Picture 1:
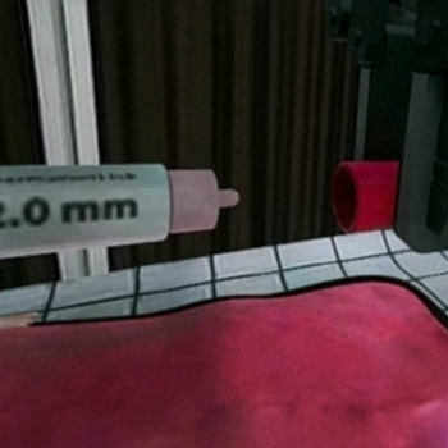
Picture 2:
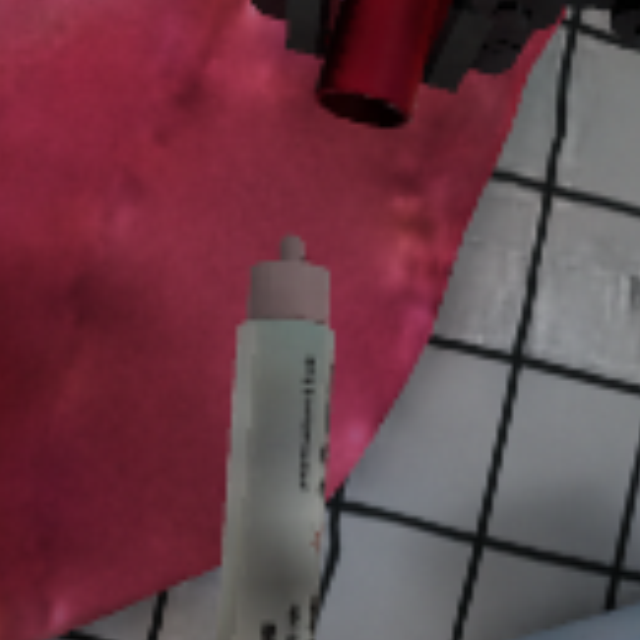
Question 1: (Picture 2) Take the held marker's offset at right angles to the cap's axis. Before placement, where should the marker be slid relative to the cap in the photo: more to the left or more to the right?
It should be slid more to the right.

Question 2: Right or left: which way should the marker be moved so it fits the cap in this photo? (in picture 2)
right

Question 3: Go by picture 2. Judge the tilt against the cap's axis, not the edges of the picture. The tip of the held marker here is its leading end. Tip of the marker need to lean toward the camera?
Yes

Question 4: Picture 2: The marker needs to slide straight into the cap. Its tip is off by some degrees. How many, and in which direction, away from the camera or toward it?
5 degrees, away from the camera.

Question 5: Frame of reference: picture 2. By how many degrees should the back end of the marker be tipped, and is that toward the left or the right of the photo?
11°, toward the left.

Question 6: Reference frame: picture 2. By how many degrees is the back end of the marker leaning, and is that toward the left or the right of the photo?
11°, toward the right.
